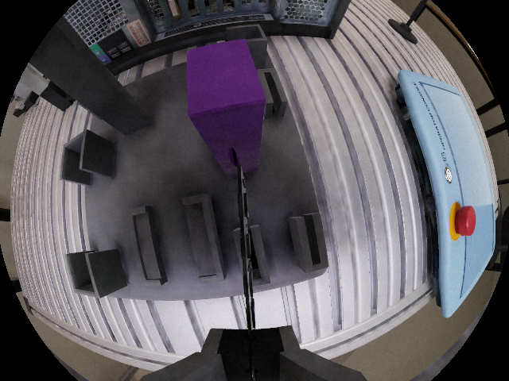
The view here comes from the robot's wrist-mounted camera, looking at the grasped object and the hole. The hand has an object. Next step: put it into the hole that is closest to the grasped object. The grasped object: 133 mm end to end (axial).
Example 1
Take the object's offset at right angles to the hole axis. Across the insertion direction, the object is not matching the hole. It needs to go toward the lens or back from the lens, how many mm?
Back from the lens, 18.8 mm.

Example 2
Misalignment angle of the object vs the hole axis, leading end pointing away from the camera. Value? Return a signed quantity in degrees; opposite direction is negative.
+1

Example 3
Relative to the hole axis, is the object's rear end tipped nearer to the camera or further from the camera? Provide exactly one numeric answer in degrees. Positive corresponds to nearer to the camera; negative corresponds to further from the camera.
+1

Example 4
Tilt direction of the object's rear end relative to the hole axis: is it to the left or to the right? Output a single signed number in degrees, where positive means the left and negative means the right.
+8

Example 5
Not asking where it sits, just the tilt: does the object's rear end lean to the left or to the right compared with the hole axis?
left
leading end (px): [241, 175]
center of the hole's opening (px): [234, 158]
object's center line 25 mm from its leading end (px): [246, 239]
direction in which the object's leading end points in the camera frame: [-0.07, -0.98, 0.17]
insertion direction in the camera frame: [-0.20, -0.97, 0.13]
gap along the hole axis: 13.9 mm
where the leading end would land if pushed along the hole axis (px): [235, 143]
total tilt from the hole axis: 8 degrees
